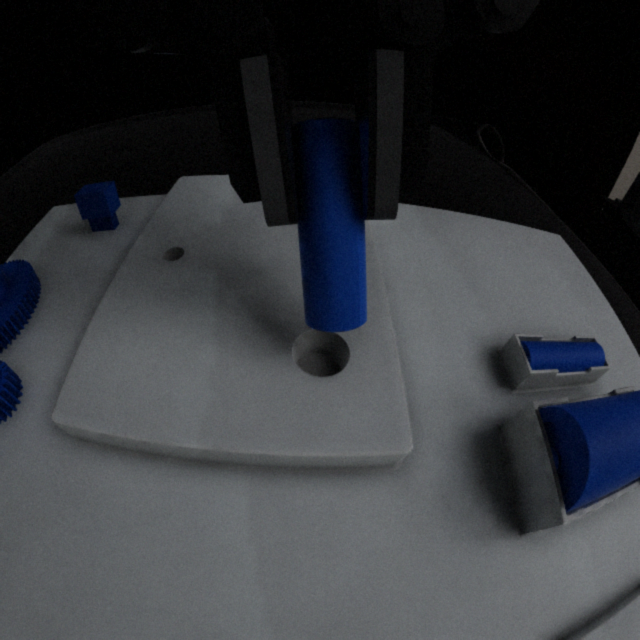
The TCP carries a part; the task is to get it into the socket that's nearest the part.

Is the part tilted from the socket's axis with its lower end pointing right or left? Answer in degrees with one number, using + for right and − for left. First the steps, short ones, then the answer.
Lower end at (336, 320)
30 mm back along its center line: (330, 203)
If it were straight, that would be at (354, 222)
The difference has a component of 28.6 px left
At about 4.62 px/mm, that's 28.6 / 4.62 = 6.2 mm
Its top leans asin(6.2 / 30) = 12° that way, so its lower end points right
Answer: 12
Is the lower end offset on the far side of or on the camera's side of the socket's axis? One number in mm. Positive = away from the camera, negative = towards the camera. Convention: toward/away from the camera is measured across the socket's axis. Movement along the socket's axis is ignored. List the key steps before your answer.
Lower end at (336, 320), socket at (321, 351)
Gap along the axis ≈ 14.0 mm
Pushed straight in, it lands at (330, 351)
Its miss has a component of 1.6 px away from the camera
Scale that way ≈ 2.78 px/mm
Offset = 1.6 / 2.78 = 0.6 mm
Answer: 0.6
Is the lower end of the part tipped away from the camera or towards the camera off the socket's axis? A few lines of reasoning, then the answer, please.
If it were straight, the part would be seen about 41° from end-on
It's seen about 69° from end-on
Its top leans 69 - 41 = 28° away from the camera, so its lower end points towards the camera
Answer: towards
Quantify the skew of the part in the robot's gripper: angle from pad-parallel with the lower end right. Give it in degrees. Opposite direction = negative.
0
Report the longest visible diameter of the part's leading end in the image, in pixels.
62 px
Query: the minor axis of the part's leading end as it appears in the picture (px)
23 px
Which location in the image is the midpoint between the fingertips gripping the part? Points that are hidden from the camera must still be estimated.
(328, 180)
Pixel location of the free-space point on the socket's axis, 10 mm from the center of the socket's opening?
(324, 330)
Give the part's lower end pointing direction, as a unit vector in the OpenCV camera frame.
[0.06, 0.93, 0.36]
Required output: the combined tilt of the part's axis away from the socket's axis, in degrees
30 degrees
